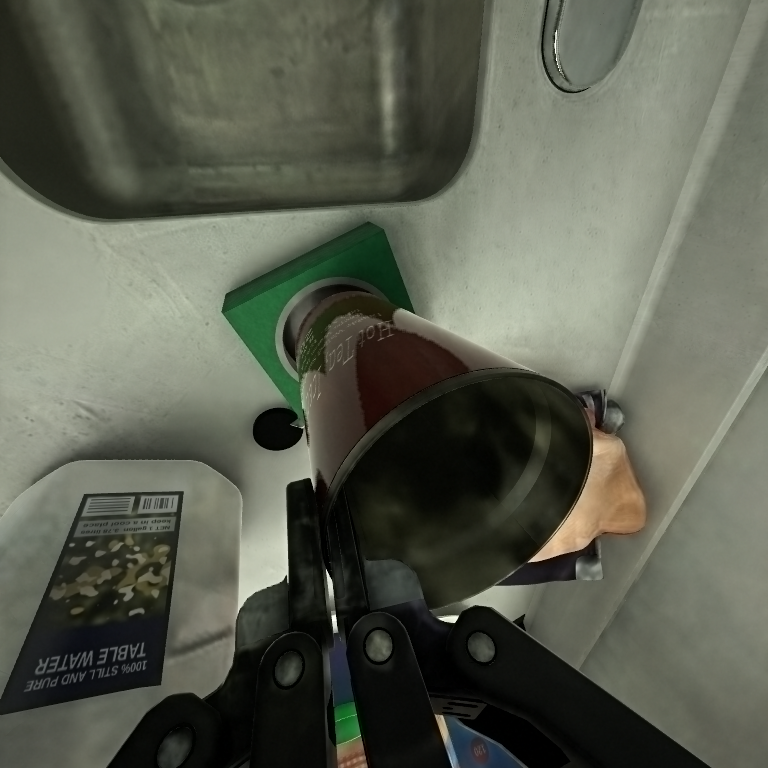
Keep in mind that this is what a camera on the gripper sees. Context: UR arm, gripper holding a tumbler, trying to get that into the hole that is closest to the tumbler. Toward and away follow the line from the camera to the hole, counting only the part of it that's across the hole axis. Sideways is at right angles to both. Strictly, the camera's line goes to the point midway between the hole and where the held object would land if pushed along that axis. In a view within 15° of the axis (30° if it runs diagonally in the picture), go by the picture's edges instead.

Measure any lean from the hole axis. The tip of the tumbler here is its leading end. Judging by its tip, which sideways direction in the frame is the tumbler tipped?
Left
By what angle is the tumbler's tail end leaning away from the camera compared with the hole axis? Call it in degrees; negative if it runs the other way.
-4
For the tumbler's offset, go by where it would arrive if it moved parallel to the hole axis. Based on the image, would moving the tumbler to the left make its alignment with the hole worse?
No
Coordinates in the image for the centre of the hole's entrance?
(340, 339)
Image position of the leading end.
(351, 346)
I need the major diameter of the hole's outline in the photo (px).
111 px
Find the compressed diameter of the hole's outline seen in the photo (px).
101 px
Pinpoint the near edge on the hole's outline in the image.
(315, 289)
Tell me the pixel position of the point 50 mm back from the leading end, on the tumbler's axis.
(375, 379)
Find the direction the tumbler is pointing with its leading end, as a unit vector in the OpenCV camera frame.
[-0.32, -0.42, 0.85]
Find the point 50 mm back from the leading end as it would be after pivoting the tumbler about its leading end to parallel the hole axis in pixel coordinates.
(372, 387)
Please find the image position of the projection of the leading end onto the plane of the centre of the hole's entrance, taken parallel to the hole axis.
(346, 336)
